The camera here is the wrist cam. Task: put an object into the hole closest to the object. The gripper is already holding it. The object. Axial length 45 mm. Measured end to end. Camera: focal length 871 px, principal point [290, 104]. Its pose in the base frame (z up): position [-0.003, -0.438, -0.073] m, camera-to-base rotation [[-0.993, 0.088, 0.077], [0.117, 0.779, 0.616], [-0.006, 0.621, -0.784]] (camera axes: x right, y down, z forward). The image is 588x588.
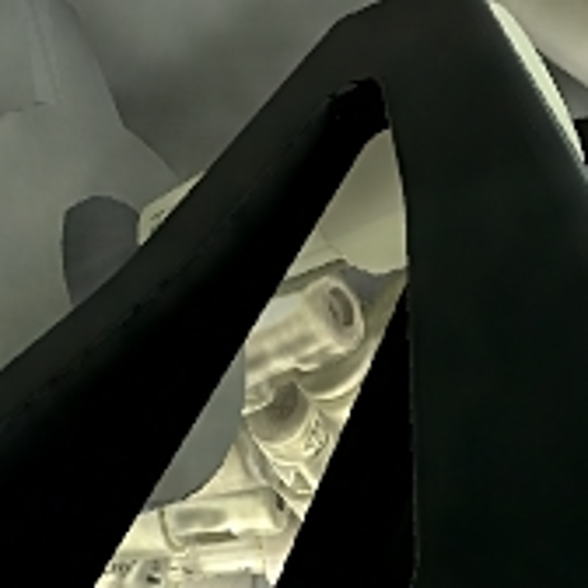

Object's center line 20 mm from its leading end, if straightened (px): [323, 192]
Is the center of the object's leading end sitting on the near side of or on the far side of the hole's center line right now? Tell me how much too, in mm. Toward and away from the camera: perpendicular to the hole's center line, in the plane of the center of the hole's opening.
Far side, 0.4 mm
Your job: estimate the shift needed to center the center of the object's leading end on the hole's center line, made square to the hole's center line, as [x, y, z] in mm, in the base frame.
[0.2, -0.3, 0.3]
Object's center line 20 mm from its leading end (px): [319, 193]
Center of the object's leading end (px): [173, 264]
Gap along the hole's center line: 6.4 mm
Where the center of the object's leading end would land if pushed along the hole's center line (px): [129, 285]
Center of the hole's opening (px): [127, 285]
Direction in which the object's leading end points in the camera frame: [-0.80, 0.44, 0.41]
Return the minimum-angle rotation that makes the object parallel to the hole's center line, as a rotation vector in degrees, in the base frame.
[1, -2, -2]
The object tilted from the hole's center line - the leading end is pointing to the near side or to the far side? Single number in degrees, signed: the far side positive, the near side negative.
+3
